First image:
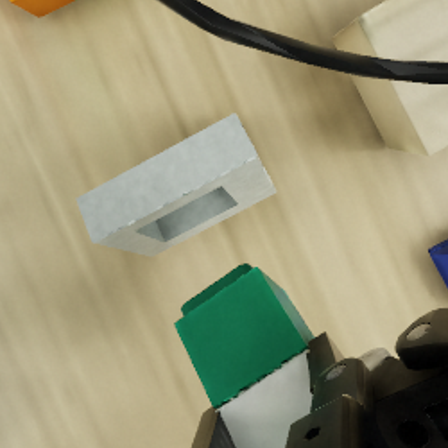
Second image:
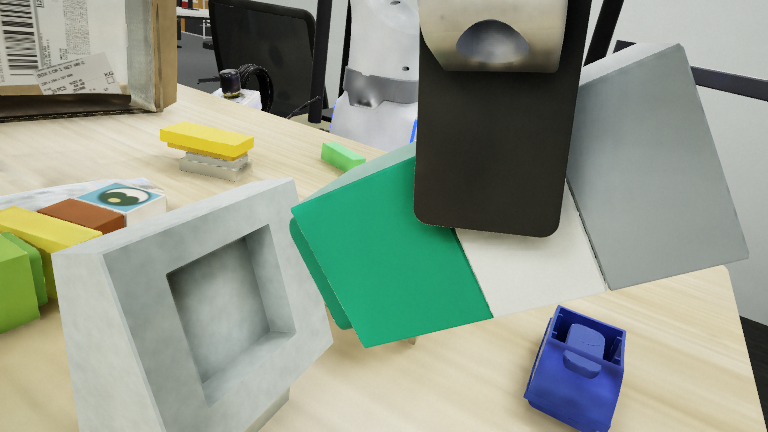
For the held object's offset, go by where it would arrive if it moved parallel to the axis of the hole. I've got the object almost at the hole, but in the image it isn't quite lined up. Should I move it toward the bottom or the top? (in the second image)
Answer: bottom

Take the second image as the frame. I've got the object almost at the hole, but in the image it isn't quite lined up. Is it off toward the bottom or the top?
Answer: top

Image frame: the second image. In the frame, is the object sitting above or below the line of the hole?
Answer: Above

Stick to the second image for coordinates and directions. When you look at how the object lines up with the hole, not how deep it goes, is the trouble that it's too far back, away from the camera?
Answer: No

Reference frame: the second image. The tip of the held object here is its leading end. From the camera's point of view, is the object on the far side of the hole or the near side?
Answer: The near side

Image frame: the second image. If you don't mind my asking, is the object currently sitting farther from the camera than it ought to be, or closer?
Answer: closer

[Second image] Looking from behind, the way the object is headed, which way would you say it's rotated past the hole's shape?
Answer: Counterclockwise.

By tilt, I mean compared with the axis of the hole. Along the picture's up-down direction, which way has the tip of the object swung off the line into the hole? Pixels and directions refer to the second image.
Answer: Downward

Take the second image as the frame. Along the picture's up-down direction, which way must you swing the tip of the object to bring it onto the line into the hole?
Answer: Upward
